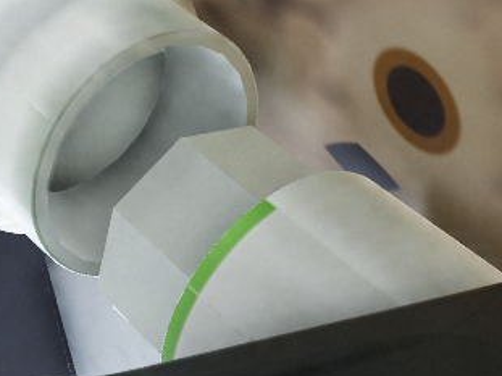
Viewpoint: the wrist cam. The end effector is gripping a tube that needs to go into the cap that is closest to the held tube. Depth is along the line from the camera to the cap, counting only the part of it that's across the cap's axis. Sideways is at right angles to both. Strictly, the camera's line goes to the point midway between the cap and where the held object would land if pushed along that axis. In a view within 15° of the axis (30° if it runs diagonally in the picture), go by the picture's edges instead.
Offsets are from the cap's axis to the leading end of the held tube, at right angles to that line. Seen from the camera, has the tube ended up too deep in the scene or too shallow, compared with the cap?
Too deep
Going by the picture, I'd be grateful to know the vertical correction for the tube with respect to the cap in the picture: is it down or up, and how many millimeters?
Up, 3 mm
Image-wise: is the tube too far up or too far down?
Too far down
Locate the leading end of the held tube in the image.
[193, 226]
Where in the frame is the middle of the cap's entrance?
[152, 156]
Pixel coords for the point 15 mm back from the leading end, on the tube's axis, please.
[289, 310]
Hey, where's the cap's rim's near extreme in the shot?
[85, 100]
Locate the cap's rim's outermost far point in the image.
[210, 205]
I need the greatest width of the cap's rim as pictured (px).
249 px
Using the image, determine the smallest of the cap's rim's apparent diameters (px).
162 px
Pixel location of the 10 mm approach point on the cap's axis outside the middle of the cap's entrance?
[213, 205]
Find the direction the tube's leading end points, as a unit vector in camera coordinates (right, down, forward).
[-0.60, -0.41, 0.69]
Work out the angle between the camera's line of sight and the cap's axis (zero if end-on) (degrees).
49°
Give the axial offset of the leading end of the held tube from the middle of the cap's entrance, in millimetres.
6 mm
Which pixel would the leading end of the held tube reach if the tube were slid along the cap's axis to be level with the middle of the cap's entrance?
[158, 197]
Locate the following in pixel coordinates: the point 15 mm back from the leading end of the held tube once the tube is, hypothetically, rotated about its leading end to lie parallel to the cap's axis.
[291, 308]
